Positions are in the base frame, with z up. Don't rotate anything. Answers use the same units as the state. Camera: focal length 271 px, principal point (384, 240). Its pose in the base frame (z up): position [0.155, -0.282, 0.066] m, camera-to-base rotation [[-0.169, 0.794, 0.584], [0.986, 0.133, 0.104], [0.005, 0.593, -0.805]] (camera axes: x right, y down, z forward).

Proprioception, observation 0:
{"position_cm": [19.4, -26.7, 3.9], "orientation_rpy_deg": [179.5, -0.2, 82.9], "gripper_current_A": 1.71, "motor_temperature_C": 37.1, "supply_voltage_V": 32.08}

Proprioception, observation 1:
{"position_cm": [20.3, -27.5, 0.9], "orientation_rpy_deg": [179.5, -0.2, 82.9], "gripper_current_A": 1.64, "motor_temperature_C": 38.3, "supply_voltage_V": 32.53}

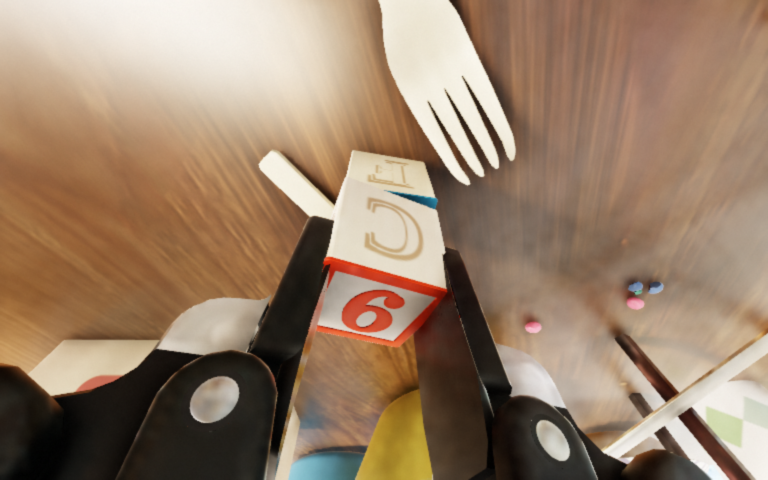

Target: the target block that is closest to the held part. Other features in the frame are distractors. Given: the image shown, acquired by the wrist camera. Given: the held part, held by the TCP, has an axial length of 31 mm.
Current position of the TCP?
[20.3, -27.5, 0.9]

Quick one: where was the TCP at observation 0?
[19.4, -26.7, 3.9]
